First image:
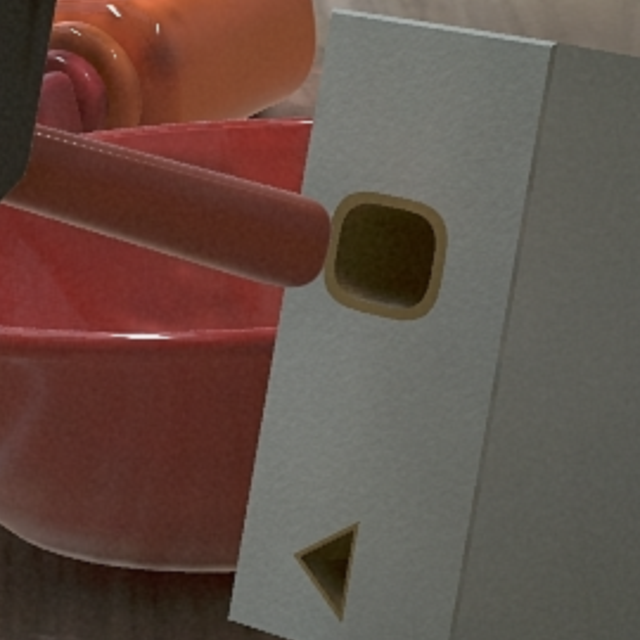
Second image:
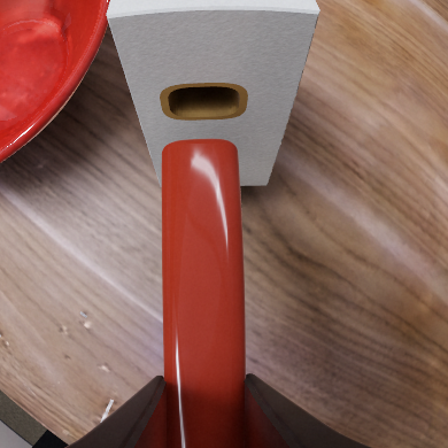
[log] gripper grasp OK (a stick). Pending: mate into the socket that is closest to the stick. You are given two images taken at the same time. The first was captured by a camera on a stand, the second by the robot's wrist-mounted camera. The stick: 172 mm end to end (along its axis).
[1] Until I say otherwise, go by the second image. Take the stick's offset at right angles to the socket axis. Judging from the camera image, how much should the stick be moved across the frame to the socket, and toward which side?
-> 2 mm toward the right
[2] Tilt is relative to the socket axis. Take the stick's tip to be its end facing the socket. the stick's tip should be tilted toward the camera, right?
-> yes
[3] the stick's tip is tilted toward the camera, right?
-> no
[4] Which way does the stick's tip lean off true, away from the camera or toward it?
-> Away
